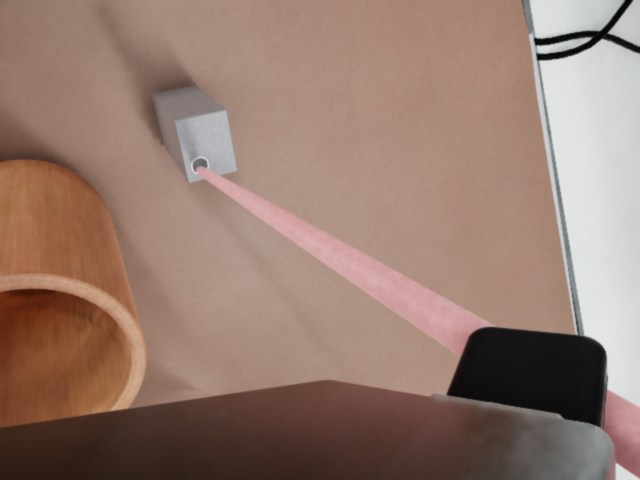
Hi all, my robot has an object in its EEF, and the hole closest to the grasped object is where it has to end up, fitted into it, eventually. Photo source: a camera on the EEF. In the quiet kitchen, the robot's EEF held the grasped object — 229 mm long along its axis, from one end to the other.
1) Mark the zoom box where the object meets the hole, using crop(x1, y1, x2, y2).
crop(160, 120, 260, 220)
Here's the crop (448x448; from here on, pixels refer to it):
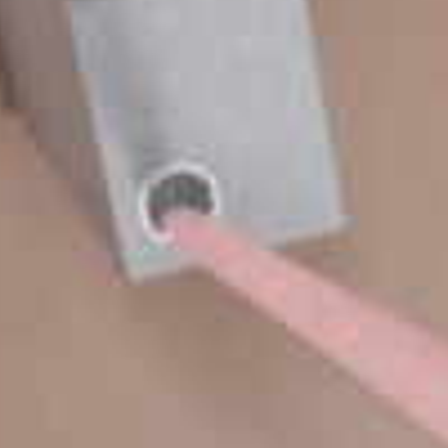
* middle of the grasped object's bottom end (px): [175, 221]
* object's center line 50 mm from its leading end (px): [348, 328]
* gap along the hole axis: 1 mm
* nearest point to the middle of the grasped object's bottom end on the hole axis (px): [181, 207]
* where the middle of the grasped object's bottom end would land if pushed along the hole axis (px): [173, 219]

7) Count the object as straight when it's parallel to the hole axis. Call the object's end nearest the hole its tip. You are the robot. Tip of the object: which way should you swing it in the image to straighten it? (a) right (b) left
a

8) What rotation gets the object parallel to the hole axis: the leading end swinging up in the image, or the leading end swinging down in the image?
up

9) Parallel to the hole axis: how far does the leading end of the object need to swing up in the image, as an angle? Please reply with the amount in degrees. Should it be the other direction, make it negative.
7

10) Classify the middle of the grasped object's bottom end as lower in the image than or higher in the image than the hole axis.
lower

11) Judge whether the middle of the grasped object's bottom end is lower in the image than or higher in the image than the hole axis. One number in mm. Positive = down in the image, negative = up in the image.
1
